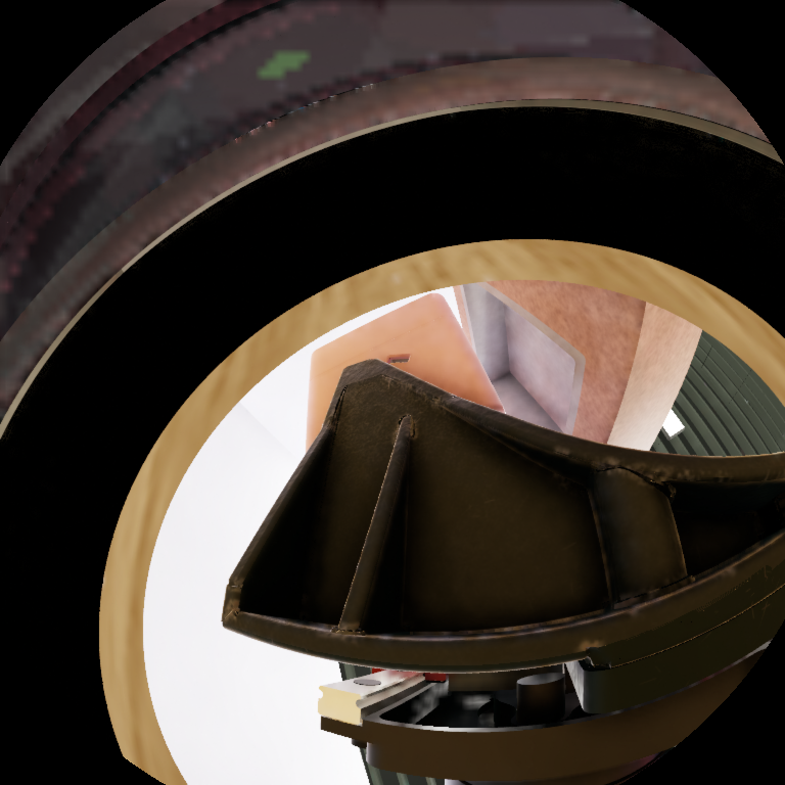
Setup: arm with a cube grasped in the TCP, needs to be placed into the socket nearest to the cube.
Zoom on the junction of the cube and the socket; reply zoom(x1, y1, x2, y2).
zoom(350, 210, 680, 540)
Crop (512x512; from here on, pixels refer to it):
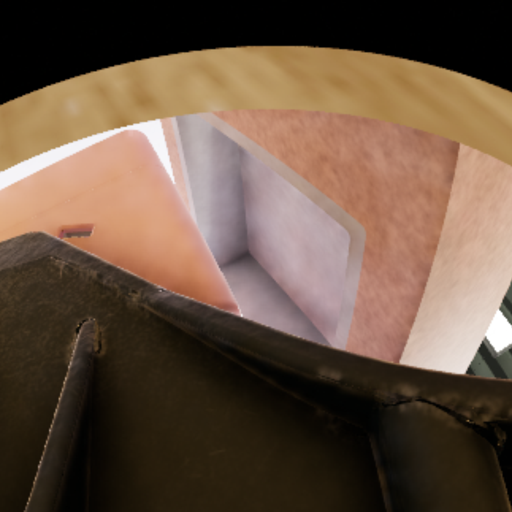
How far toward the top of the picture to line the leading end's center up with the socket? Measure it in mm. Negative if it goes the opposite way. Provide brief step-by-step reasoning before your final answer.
Leading end at [212, 278], socket at [253, 260]
Gap along the axis ≈ 11.3 mm
Pushed straight in, it lands at [251, 258]
Its miss has a component of 2.4 px toward the top of the picture
Scale that way ≈ 4.14 px/mm
Offset = 2.4 / 4.14 = 0.6 mm
Final answer: -0.6
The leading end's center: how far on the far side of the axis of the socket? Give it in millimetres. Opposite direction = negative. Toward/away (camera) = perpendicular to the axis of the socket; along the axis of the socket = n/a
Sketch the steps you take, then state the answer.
Leading end at [212, 278], socket at [253, 260]
Gap along the axis ≈ 11.3 mm
Pushed straight in, it lands at [251, 258]
Its miss has a component of 0.8 px further from the camera
Scale that way ≈ 1.46 px/mm
Offset = 0.8 / 1.46 = 0.5 mm
Final answer: 0.5
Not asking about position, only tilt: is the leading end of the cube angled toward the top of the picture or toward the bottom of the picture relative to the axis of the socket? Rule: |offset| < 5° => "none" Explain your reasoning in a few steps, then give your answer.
Leading end at [212, 278]
10 mm back along its center line: [173, 295]
If it were straight, that would be at [175, 296]
The difference has a component of 2.1 px toward the top of the picture
At about 4.24 px/mm, that's 2.1 / 4.24 = 0.5 mm
Its back end leans asin(0.5 / 10) = 3° that way, so its leading end points toward the bottom of the picture
Final answer: none
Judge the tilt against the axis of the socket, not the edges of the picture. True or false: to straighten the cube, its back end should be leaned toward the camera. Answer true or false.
true
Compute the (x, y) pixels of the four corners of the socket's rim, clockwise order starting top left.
[170, 97], [350, 233], [316, 421], [205, 273]
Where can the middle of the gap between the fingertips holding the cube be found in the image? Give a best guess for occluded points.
[117, 315]
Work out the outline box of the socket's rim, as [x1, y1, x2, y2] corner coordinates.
[170, 97, 350, 421]
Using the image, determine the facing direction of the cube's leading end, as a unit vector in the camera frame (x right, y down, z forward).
[0.89, -0.39, -0.21]
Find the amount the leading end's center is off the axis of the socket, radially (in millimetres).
0.8 mm
